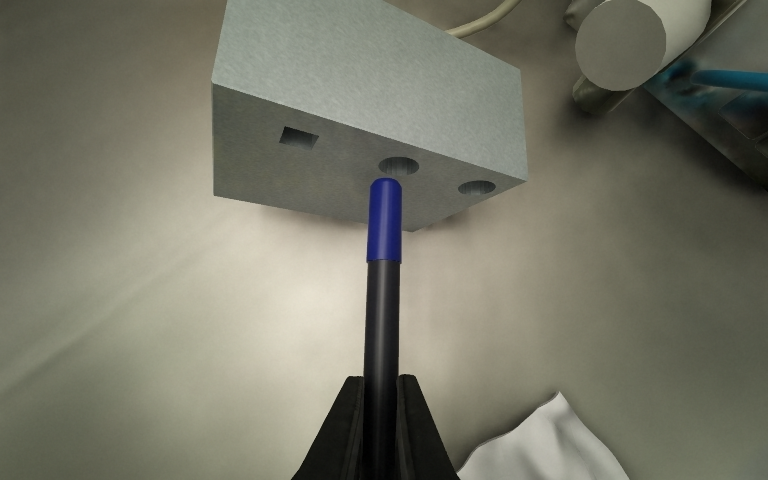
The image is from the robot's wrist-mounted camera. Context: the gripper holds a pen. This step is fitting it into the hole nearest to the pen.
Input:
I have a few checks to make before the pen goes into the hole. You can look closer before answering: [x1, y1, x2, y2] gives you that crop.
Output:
[280, 110, 520, 350]
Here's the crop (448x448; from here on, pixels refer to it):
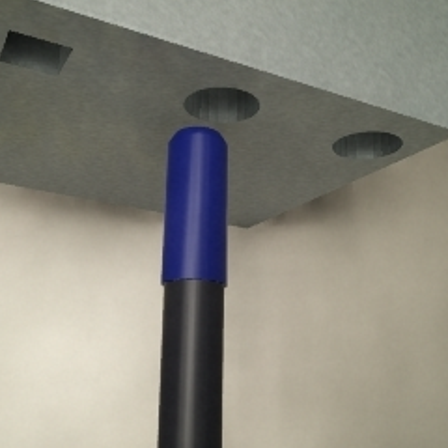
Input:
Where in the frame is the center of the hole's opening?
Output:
(221, 106)
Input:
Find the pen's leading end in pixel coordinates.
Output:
(198, 137)
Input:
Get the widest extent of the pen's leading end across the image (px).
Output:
57
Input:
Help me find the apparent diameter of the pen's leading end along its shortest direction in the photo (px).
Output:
24
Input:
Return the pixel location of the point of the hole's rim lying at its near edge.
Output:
(223, 87)
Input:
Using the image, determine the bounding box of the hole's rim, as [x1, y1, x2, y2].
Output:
[183, 87, 260, 123]
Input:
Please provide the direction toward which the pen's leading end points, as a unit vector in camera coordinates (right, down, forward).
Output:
[0.03, -0.97, 0.26]
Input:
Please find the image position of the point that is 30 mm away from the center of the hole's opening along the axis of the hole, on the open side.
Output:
(216, 253)
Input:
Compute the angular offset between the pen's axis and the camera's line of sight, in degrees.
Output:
65.5
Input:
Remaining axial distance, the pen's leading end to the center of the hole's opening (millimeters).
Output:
9 mm
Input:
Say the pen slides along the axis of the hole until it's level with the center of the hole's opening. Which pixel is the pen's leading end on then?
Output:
(199, 92)
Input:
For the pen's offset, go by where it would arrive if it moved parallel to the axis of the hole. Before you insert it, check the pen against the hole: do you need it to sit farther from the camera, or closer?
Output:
Farther
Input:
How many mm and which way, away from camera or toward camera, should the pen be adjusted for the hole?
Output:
5 mm away from the camera.
